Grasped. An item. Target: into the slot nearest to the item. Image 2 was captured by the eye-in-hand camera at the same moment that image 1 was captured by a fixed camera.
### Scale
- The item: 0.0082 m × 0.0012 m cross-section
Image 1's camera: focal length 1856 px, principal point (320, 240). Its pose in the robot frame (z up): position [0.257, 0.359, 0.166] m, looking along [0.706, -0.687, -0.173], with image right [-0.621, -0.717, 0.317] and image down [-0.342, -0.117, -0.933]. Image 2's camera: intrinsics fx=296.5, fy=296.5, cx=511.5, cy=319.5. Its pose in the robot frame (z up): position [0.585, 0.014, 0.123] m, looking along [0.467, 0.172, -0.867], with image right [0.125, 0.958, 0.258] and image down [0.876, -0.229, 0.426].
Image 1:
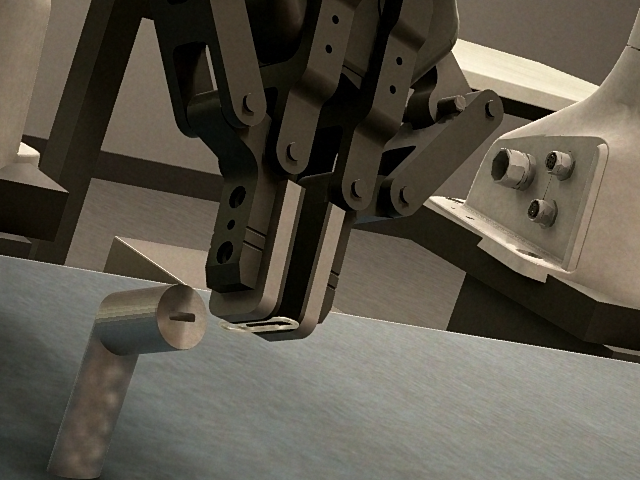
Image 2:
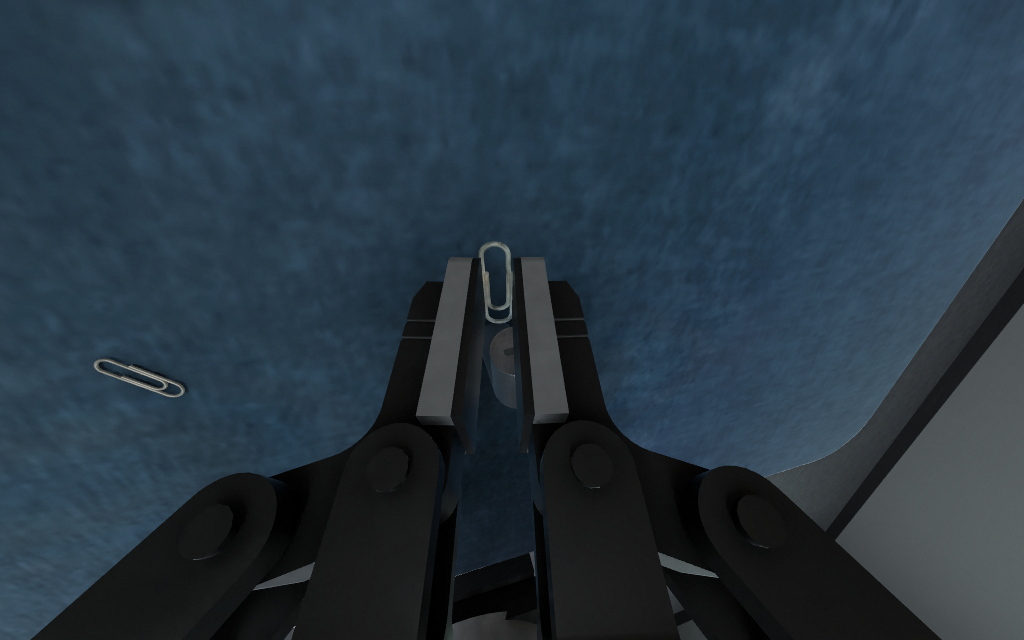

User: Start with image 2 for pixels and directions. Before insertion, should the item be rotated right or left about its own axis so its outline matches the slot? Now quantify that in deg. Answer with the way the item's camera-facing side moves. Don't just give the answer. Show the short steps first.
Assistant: Across its leading end, its midline runs from (488, 322) to (510, 322)
Matched to the slot, that would run from (488, 325) to (509, 320)
So it's rolled about 15° left
So: right, 15°
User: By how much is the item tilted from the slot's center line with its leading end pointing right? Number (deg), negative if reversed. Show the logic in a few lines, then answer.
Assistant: Leading end at (499, 322)
20 mm back along its center line: (497, 271)
If it were straight, that would be at (496, 272)
The difference has a component of 1.0 px right
At about 4.23 px/mm, that's 1.0 / 4.23 = 0.2 mm
Its tail end leans asin(0.2 / 20) = 1° that way, so its leading end points left
So: -1
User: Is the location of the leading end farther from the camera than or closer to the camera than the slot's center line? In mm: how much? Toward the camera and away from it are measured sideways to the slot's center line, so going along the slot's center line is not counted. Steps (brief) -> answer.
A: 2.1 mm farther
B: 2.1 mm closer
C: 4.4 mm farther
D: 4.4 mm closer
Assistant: Image 2: leading end at (499, 322), slot at (518, 349)
Image 1: leading end at (223, 327), slot at (182, 316)
Let g be the gap along the axis, d the offset away from image 2's camera, and s the offset to the right in image 2
s ≈ -5.7 mm
In image 2 it looks 7.5 mm out along the axis: 0.52 g + 0.85 d + 0.05 s = 7.5
In image 1 it looks 10.8 mm out along the axis: 0.65 g - 0.33 d - 0.69 s = 10.8
Solving: g = 11.6 mm, d = 2.1 mm
So: A
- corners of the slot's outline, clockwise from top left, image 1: (169, 310), (195, 313), (195, 322), (168, 319)
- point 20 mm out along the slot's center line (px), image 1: (229, 311)
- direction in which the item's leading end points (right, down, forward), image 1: [-0.69, 0.09, 0.72]
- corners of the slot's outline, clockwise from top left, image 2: (502, 349), (531, 342), (533, 348), (505, 356)
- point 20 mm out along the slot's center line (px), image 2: (519, 309)
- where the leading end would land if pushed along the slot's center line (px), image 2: (500, 344)
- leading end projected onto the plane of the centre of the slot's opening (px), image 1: (195, 330)
